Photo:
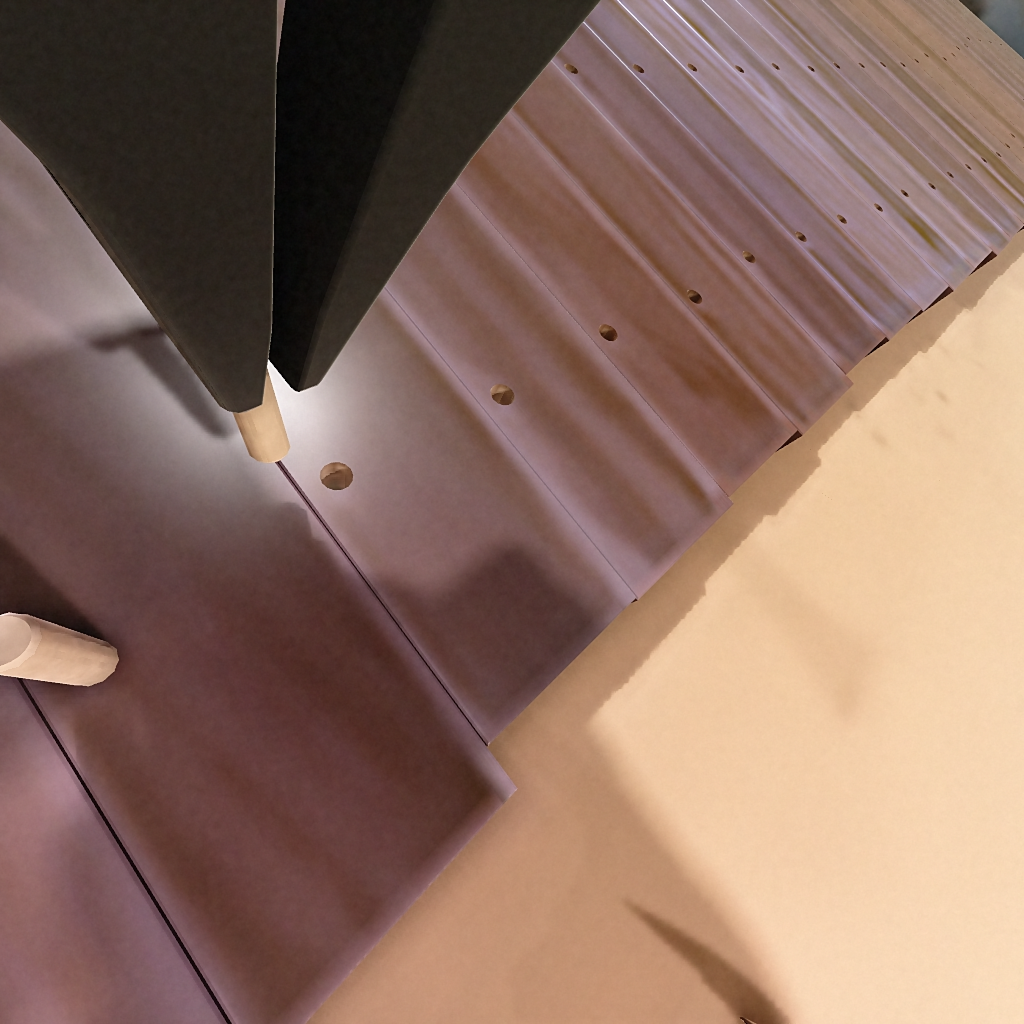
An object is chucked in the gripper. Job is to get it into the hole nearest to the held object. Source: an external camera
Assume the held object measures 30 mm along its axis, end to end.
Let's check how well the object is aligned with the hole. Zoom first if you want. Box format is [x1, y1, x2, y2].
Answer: [150, 340, 430, 620]
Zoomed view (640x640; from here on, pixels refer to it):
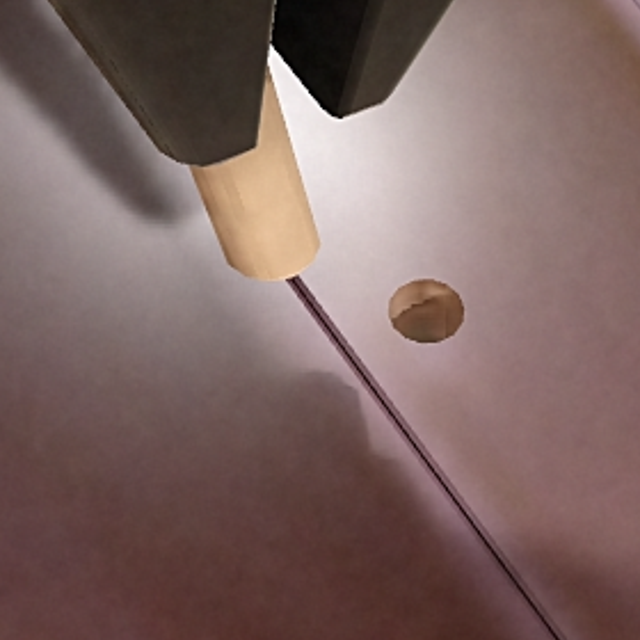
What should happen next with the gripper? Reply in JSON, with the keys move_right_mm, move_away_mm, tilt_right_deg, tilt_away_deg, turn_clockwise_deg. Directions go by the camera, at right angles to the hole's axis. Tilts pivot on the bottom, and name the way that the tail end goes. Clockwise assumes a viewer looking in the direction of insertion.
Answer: {"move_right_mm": 9.2, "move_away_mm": -0.1, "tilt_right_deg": 5, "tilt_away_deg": -14, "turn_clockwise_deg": 0}
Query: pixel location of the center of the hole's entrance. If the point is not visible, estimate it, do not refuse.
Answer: (426, 311)
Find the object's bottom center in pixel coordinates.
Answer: (275, 254)
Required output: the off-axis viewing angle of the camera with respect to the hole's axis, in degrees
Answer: 27
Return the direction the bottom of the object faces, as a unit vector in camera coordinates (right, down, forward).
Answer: [-0.17, 0.58, 0.80]
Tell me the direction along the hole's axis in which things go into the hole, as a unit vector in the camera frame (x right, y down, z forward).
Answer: [-0.33, 0.38, 0.86]
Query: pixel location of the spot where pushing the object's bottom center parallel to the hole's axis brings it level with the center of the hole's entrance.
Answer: (291, 320)
